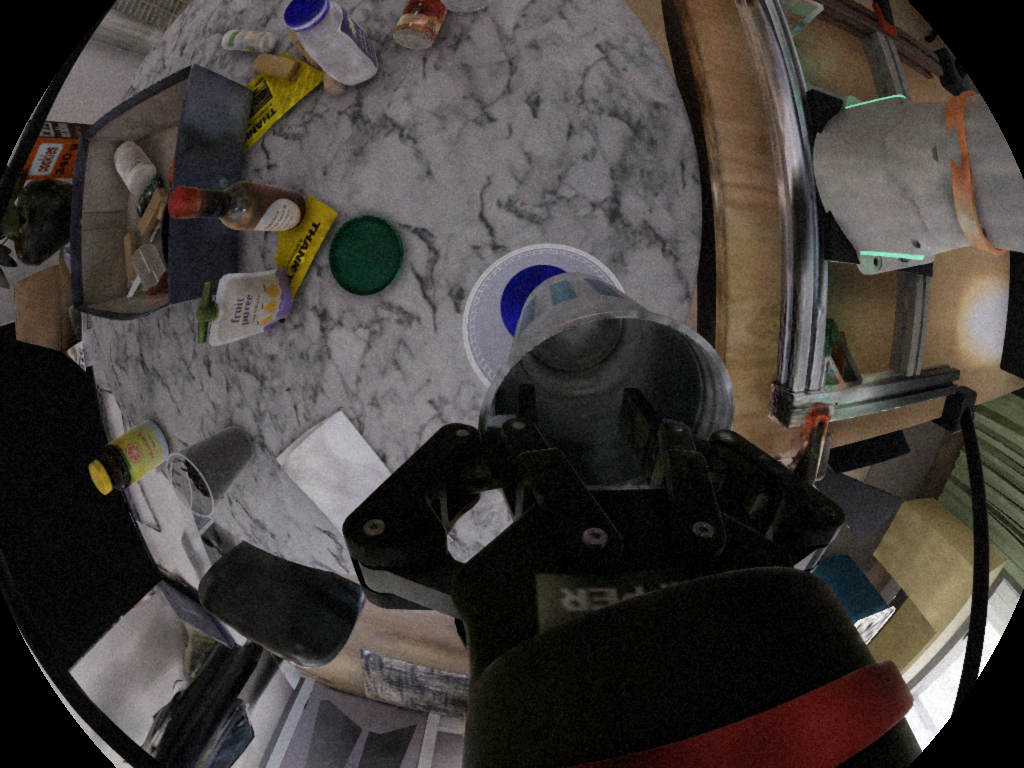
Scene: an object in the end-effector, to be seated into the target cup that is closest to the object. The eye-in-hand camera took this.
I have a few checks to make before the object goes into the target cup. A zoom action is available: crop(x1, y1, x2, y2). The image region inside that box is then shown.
crop(320, 140, 730, 550)
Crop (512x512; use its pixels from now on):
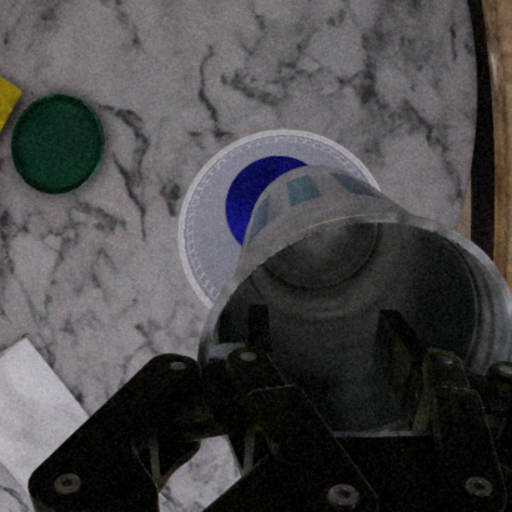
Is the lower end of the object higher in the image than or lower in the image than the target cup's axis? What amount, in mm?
8 mm higher
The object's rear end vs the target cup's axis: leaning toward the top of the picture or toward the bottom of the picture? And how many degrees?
11.0° down
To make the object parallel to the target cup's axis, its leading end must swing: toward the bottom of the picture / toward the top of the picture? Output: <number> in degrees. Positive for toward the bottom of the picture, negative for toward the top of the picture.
11.0
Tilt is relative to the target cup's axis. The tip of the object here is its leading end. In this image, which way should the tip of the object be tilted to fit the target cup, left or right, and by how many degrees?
Right, 1.6 degrees
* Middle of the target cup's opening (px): (285, 238)
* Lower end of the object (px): (315, 227)
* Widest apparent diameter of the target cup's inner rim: 205 px
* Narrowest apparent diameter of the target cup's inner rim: 200 px
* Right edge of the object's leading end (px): (377, 229)
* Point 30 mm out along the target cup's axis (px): (288, 249)
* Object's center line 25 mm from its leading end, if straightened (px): (321, 236)
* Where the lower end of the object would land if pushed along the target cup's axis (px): (314, 225)
